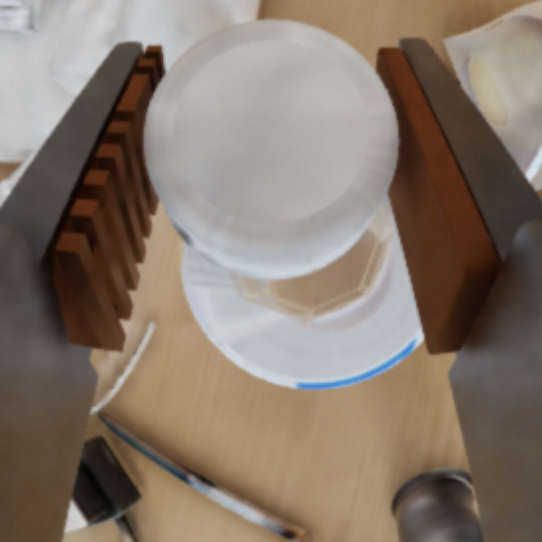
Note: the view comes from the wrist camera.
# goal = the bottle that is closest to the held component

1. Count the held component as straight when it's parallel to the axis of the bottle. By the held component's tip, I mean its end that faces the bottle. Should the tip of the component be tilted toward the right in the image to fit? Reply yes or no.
yes

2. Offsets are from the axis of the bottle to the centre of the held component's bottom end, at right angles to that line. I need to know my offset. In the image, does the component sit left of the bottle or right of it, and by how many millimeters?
Left of it, 3.9 mm

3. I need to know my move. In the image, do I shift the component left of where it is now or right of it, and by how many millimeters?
Right of it, 3.9 mm

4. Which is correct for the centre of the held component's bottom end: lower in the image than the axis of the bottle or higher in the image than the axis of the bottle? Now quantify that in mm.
8.9 mm higher

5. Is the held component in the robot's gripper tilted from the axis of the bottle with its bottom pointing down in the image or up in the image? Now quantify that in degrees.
1° down

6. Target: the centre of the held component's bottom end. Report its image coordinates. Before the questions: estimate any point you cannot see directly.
(270, 168)

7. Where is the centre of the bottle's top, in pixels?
(302, 235)

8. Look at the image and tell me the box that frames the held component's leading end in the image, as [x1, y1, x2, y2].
[160, 68, 380, 279]

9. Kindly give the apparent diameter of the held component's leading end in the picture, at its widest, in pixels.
221

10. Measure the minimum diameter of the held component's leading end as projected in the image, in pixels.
209

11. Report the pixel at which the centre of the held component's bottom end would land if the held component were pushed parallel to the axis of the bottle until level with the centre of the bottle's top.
(274, 174)
